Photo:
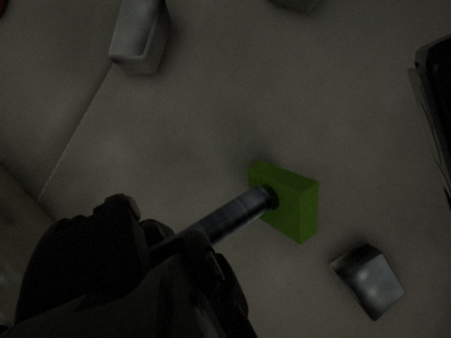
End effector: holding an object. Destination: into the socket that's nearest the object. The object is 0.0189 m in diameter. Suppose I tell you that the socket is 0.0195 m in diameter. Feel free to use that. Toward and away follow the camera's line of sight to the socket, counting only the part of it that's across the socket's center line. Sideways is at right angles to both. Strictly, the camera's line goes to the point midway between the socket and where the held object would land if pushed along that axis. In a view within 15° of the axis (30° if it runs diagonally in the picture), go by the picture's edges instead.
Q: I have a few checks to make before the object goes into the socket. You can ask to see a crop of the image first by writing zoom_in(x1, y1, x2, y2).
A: zoom_in(190, 140, 320, 270)
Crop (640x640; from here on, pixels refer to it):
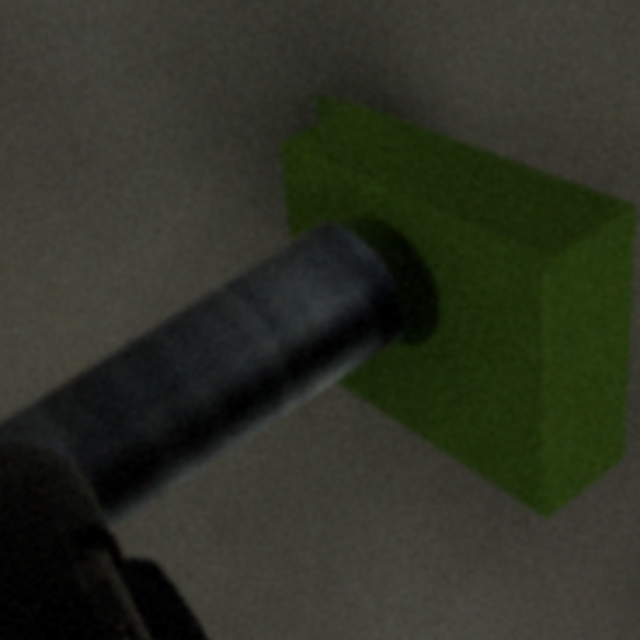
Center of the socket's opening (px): (386, 280)
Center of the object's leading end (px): (368, 274)
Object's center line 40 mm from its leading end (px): (124, 430)
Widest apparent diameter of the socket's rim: 142 px
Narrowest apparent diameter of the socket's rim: 80 px
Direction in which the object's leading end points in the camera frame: [0.83, -0.46, 0.32]
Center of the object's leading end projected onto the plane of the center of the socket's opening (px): (387, 264)
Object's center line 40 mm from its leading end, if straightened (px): (129, 408)
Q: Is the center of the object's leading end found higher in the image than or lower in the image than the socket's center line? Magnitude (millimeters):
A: Higher, 2 mm
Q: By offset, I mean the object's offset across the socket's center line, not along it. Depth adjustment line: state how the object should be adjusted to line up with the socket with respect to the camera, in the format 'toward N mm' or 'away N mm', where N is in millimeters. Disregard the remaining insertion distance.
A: away 2 mm
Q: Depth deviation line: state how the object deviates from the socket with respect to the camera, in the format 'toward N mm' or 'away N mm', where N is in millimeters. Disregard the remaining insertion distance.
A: toward 2 mm
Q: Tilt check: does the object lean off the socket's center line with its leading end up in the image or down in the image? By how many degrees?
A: Up, 3 deg
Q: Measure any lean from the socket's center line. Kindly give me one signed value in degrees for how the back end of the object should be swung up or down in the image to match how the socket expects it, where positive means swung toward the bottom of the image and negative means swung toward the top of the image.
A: -3°
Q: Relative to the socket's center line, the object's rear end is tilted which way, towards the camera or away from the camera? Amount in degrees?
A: Away, 10 deg
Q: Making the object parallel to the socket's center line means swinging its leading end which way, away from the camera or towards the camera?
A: Away
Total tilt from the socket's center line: 11 deg
